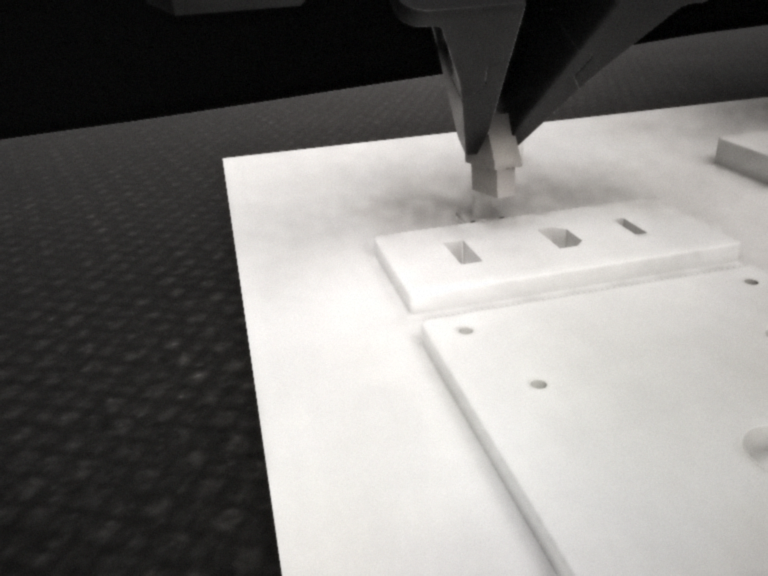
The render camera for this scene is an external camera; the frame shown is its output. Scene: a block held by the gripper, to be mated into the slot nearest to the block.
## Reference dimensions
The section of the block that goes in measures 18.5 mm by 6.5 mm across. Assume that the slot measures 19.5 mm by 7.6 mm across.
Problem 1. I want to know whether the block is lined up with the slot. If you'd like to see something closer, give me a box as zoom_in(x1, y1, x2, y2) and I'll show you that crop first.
zoom_in(360, 80, 590, 310)
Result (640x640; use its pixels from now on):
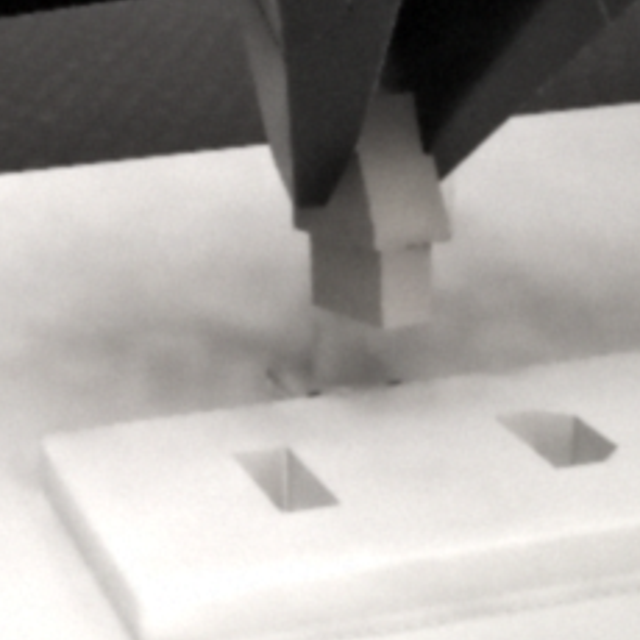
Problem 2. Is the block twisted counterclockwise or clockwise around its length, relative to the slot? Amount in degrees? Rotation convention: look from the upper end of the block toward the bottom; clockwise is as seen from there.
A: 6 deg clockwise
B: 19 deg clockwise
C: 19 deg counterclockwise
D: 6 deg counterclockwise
D
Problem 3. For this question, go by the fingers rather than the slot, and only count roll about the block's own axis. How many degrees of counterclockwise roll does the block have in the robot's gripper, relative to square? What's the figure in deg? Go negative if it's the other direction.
+7
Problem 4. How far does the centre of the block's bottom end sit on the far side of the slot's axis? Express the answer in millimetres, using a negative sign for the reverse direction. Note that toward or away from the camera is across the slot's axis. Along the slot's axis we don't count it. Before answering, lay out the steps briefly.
Bottom at (370, 312), slot at (284, 476)
Gap along the axis ≈ 19.6 mm
Pushed straight in, it lands at (367, 463)
Its miss has a component of 14.1 px farther from the camera
Scale that way ≈ 3.24 px/mm
Offset = 14.1 / 3.24 = 4.4 mm
So: +4.4
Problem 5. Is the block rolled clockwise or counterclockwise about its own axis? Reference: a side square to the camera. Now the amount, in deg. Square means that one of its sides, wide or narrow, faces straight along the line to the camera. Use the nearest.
27 deg counterclockwise
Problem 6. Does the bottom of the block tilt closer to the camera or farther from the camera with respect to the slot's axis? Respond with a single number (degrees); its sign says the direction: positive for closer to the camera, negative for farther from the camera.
+7
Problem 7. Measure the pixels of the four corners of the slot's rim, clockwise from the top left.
(230, 452), (286, 443), (342, 503), (282, 512)
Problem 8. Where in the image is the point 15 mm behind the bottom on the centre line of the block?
(366, 187)
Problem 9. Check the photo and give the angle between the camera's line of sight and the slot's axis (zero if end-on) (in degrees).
66
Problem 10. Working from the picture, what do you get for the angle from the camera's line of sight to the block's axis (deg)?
78
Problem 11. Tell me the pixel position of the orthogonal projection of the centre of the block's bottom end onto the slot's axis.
(284, 325)
